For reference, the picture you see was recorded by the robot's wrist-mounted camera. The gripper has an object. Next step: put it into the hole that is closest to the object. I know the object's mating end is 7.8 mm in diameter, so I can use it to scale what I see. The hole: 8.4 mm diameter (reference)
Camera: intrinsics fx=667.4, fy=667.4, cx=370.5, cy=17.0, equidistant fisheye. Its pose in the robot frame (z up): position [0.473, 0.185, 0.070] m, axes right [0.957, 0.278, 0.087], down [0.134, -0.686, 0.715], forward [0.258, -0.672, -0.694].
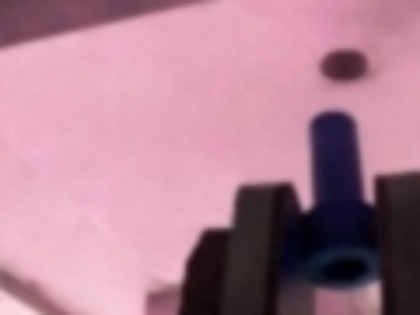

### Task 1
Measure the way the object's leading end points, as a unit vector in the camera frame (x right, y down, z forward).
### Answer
[-0.10, -0.62, 0.78]
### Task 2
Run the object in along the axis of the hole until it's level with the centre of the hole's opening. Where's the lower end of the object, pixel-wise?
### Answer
(329, 66)
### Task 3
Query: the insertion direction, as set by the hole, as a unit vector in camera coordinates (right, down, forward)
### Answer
[-0.09, -0.71, 0.69]
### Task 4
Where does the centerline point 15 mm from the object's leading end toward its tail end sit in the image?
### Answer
(339, 201)
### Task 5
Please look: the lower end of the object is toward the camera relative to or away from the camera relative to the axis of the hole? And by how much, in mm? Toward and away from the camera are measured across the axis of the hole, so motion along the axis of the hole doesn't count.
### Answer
0.3 mm toward
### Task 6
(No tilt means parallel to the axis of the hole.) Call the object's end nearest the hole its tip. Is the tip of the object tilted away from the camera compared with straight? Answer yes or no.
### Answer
yes
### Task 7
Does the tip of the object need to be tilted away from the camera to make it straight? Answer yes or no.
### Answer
no
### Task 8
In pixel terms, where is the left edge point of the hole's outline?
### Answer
(320, 68)
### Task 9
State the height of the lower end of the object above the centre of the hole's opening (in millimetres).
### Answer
12.2
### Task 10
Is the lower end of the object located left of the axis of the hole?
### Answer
Yes
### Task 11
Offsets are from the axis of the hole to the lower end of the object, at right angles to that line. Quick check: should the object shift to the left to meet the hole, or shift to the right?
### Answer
It should shift to the right.
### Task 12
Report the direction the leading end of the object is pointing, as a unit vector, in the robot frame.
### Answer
[0.02, -0.13, -0.99]
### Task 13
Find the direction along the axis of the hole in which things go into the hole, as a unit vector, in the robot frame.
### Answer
[0.00, 0.00, -1.00]
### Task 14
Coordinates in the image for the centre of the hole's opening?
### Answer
(344, 66)
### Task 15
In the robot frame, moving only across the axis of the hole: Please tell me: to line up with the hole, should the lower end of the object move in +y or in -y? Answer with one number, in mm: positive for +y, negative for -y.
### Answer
0.5
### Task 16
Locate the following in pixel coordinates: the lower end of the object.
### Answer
(332, 125)
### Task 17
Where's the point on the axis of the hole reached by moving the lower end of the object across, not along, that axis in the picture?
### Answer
(349, 125)
